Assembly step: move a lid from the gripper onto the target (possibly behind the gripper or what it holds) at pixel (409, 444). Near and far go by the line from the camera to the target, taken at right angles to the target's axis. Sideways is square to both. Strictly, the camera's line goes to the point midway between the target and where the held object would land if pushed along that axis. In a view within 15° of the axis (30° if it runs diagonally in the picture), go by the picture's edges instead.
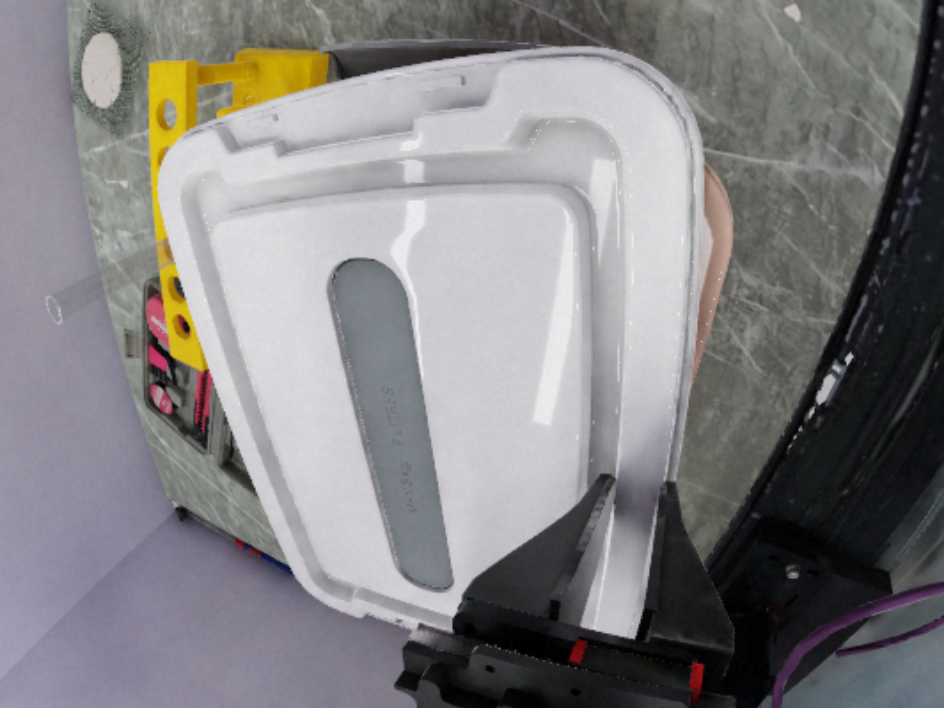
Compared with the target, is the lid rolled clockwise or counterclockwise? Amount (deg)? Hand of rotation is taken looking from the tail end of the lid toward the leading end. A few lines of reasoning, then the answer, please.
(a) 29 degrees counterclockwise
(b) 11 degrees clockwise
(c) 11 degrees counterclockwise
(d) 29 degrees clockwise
Across its leading end, its midline runs from [244, 405] to [675, 480]
Matched to the target, that would run from [235, 374] to [663, 518]
So it's rolled about 11° counterclockwise
=> c
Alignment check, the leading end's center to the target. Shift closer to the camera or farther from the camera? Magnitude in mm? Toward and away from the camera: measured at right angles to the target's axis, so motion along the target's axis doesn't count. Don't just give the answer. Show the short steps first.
Leading end at [418, 436], target at [409, 444]
Gap along the axis ≈ 3.7 mm
Pushed straight on, it lands at [422, 431]
Its miss has a component of 17.6 px closer to the camera
Scale that way ≈ 1.54 px/mm
Offset = 17.6 / 1.54 = 11.4 mm
=> farther, 11.4 mm
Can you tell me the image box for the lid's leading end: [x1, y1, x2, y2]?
[166, 46, 701, 676]
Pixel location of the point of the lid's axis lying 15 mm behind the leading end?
[401, 456]
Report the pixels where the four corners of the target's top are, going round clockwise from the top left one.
[198, 111], [756, 162], [563, 674], [277, 552]
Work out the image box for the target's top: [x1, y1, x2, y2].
[198, 111, 756, 674]
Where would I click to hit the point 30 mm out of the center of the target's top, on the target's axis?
[377, 485]
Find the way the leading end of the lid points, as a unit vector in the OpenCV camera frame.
[0.44, -0.54, 0.72]
